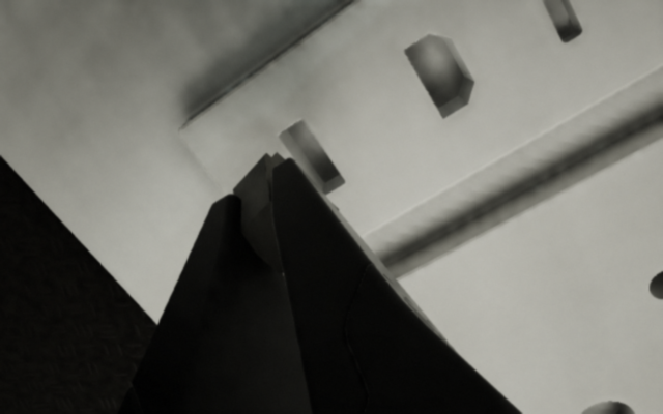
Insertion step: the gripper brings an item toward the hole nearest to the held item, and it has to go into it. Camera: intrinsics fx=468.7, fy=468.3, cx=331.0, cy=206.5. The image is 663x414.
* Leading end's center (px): [298, 191]
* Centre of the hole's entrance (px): [312, 159]
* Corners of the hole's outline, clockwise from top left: [277, 134], [302, 118], [346, 182], [321, 197]
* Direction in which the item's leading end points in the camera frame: [0.09, -0.33, 0.94]
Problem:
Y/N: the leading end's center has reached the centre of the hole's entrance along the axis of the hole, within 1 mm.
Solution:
No
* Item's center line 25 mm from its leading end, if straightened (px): [280, 242]
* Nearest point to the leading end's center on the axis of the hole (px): [304, 181]
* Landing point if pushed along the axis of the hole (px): [307, 167]
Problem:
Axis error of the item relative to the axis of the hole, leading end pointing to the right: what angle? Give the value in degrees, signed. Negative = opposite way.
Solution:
2
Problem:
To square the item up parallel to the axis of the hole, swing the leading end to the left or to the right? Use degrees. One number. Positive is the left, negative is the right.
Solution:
2
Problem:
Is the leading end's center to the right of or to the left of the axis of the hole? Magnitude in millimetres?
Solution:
Left, 0.4 mm
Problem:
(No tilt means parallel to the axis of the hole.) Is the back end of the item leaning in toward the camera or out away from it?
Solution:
toward
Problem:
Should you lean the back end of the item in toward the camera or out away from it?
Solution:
away
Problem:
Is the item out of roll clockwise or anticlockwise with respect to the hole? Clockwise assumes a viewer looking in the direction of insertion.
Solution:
Anticlockwise
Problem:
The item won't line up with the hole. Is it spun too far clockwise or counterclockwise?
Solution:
It's spun 13° too far counterclockwise.
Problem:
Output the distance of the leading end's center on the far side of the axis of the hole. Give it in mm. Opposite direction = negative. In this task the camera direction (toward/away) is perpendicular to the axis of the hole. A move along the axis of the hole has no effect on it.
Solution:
2.6
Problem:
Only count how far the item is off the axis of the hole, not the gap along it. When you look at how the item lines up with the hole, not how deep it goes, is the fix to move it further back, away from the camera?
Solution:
No
